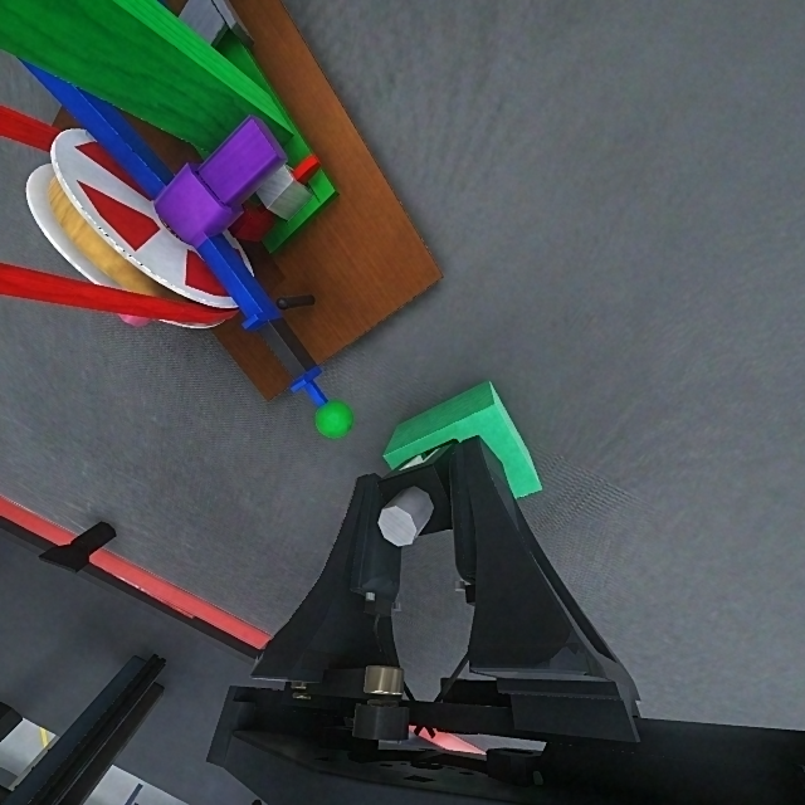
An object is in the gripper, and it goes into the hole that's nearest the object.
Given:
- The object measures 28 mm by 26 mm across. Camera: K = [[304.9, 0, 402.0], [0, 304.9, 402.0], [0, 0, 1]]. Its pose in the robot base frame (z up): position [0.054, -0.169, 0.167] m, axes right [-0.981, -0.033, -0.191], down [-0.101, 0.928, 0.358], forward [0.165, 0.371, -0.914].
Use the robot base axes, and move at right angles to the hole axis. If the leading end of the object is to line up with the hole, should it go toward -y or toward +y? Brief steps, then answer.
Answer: Move to the right ≈ 1.4 mm, along [-1.00, 0.03, 0.00]
Move away from the viewer ≈ 2.3 mm, along [0.03, 1.00, 0.00]
y: 1.4 × 0.03 + 2.3 × 1.0 = 2.3 mm
Answer: +y
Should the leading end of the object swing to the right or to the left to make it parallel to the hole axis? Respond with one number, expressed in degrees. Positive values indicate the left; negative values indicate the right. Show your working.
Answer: Leading end at [440, 476]
30 mm back along its center line: [415, 504]
If it were straight, that would be at [434, 521]
The difference has a component of 20.3 px to the left
At about 2.59 px/mm, that's 20.3 / 2.59 = 7.8 mm
Its rear end leans asin(7.8 / 30) = 15° that way, so its leading end points to the right
Answer: 15
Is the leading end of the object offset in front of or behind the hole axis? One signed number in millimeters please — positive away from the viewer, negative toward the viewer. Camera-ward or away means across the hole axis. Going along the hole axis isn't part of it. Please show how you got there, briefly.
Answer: Leading end at [440, 476], hole at [443, 469]
Gap along the axis ≈ 9.4 mm
Pushed straight in, it lands at [441, 465]
Its miss has a component of 3.8 px toward the viewer
Scale that way ≈ 1.68 px/mm
Offset = 3.8 / 1.68 = 2.3 mm
Answer: -2.3
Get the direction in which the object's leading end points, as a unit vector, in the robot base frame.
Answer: [-0.26, 0.18, -0.95]
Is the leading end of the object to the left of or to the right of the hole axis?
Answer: left
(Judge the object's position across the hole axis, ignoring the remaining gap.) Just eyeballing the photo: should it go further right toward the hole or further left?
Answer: It should go further right.
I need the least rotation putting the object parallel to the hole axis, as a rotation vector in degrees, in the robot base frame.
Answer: [-10, -15, 0]
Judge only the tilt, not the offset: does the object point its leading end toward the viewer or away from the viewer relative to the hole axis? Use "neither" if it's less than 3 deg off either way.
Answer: away
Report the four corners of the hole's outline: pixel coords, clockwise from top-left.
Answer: [406, 459], [456, 437], [482, 480], [432, 499]
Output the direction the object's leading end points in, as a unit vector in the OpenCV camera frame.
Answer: [0.43, -0.15, 0.89]
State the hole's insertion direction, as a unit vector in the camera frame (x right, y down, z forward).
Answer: [0.19, -0.36, 0.91]
